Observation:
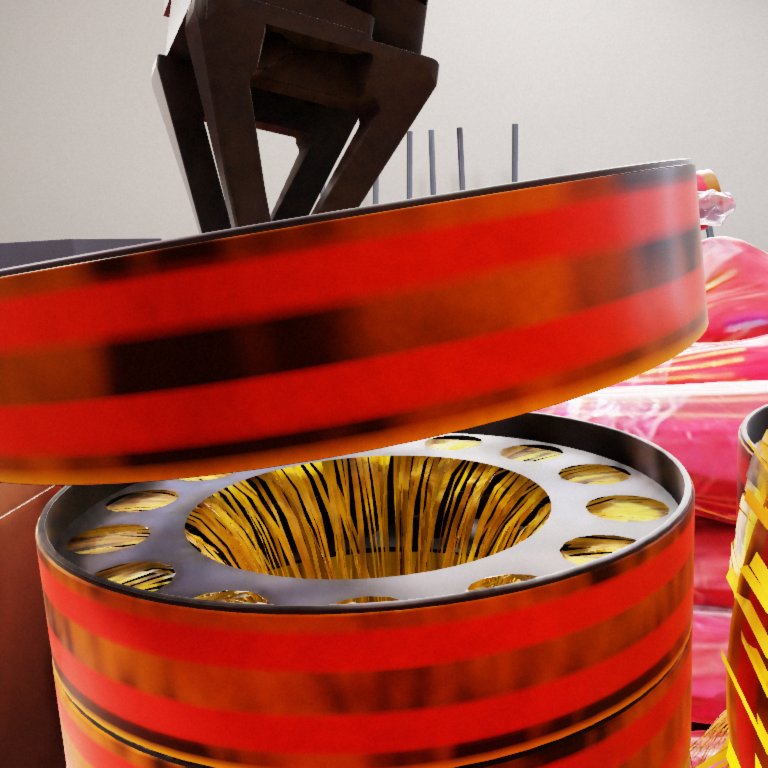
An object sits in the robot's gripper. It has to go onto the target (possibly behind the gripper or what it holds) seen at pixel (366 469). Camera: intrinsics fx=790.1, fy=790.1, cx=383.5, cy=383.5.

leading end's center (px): (331,361)
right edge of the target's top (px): (665,448)
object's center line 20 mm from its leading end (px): (316,277)
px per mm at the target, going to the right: 3.7
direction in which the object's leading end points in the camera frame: [0.16, 0.97, 0.20]
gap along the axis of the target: 33.3 mm
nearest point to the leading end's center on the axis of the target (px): (359,347)
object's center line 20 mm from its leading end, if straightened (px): (326,276)
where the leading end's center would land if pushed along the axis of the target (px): (341,495)
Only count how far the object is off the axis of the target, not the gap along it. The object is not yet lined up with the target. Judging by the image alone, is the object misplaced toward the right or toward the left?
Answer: Toward the left
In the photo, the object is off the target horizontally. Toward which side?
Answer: The left side
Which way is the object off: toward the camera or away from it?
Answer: Toward the camera, 21.0 mm.
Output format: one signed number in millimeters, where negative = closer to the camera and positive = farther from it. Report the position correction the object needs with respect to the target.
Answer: 21.0
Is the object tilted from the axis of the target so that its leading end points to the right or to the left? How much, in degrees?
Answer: 6.2 deg right
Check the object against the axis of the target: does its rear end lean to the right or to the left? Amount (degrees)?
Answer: 6.2 deg left
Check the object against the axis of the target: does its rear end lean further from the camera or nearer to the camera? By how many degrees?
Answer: 0.8 deg nearer
